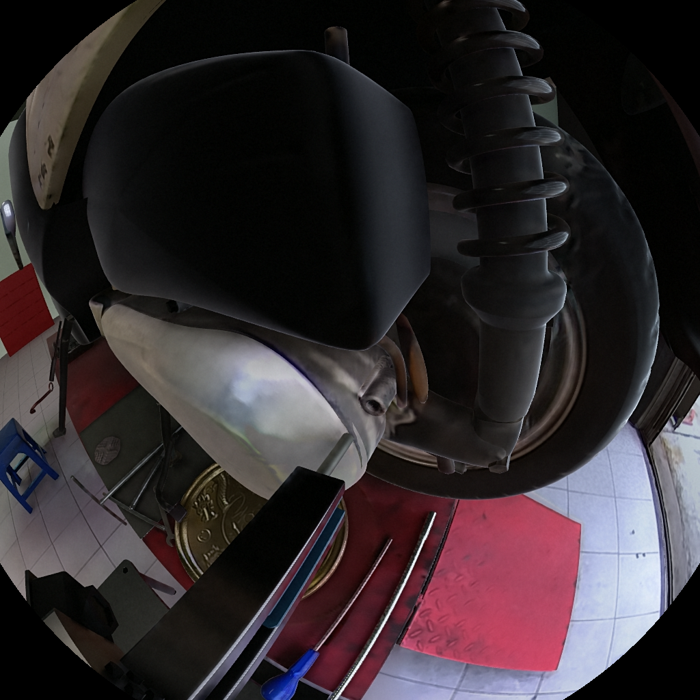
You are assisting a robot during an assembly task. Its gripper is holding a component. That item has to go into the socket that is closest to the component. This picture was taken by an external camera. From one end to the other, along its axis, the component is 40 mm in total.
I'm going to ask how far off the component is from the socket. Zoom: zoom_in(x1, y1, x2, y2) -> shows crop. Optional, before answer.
zoom_in(280, 370, 400, 490)
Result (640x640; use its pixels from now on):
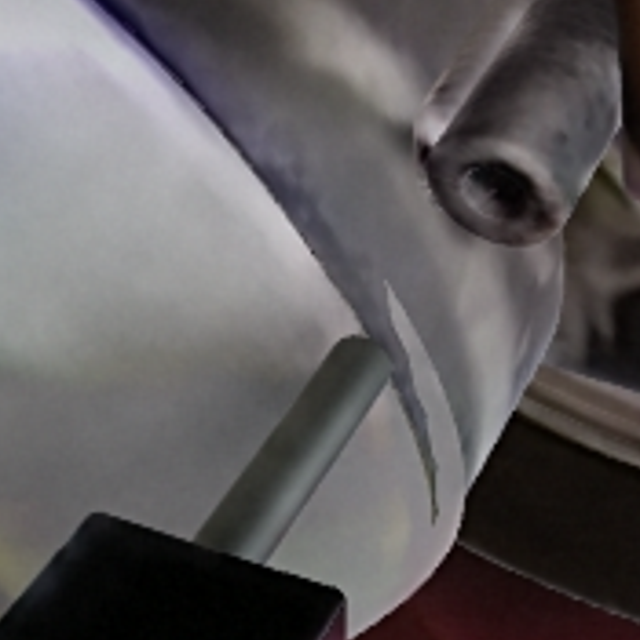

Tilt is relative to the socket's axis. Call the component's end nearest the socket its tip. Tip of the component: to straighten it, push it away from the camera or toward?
Toward

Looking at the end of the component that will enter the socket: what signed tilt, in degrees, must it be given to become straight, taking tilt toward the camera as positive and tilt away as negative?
11°

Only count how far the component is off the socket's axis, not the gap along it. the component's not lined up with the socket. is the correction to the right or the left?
to the right

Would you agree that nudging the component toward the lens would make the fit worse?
No
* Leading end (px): (365, 357)
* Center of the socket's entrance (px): (492, 194)
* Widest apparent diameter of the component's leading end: 65 px
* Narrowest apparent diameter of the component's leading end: 44 px
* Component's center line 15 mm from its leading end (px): (292, 462)
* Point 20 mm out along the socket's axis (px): (398, 339)
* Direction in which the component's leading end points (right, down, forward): [0.40, -0.37, 0.84]
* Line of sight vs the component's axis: 47°
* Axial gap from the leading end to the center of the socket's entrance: 20.8 mm
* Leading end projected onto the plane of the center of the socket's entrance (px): (463, 210)
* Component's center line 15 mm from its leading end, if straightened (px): (282, 478)
